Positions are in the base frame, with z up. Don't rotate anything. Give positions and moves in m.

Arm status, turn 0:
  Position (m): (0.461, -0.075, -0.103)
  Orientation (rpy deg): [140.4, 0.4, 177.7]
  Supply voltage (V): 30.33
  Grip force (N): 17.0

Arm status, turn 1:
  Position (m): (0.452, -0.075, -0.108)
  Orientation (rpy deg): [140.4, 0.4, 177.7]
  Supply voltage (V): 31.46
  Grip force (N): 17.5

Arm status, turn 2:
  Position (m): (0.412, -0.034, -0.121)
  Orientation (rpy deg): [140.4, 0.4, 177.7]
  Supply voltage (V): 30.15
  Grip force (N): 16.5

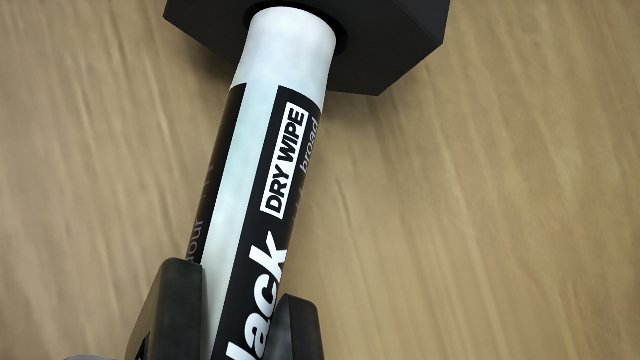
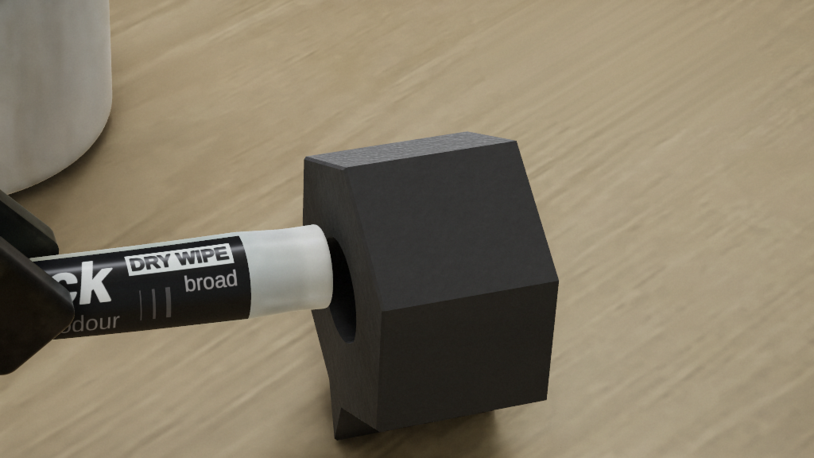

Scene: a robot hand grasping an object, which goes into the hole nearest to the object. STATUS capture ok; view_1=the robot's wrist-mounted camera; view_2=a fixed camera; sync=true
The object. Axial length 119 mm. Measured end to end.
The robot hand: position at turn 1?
(0.452, -0.075, -0.108)
